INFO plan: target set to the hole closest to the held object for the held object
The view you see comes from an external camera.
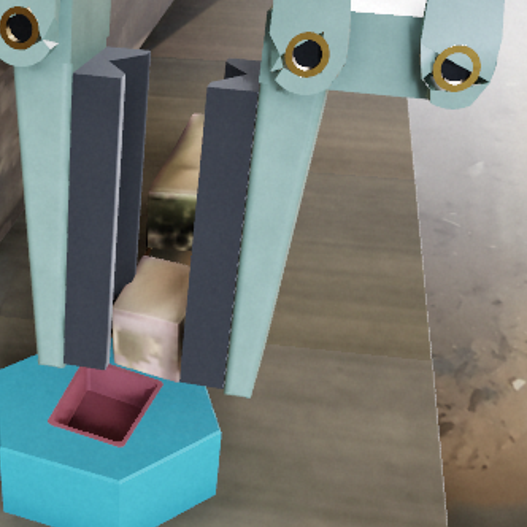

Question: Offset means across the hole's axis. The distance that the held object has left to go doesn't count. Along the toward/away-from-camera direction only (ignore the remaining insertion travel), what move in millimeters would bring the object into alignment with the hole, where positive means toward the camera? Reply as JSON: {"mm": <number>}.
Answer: {"mm": -3.1}
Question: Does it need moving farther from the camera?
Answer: Yes.
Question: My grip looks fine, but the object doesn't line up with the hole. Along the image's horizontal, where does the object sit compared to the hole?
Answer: To the right of it.
